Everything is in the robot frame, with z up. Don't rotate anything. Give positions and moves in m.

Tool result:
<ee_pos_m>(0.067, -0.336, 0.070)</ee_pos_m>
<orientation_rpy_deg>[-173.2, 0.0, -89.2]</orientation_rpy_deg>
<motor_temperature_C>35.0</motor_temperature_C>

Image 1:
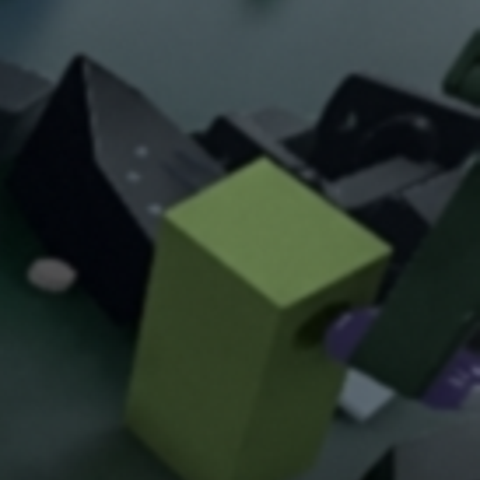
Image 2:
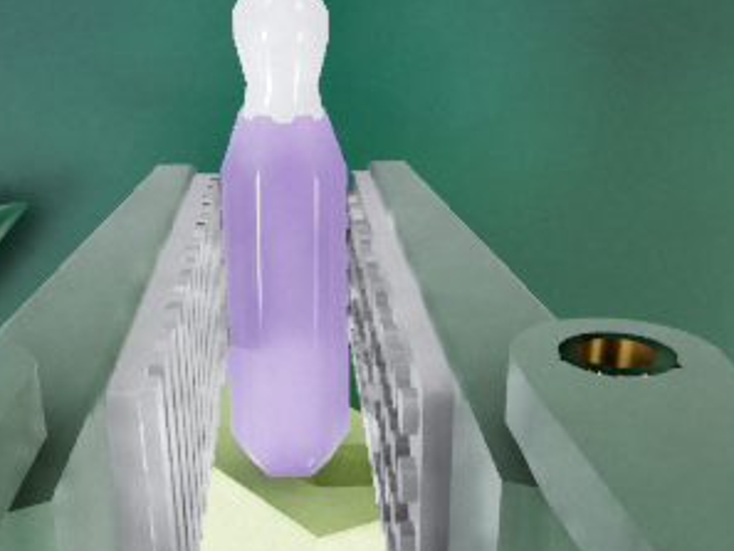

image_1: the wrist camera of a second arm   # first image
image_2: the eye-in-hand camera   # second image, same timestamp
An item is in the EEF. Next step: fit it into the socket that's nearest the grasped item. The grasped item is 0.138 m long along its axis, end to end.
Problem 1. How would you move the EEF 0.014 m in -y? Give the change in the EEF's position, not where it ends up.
(0.000, -0.014, 0.000)
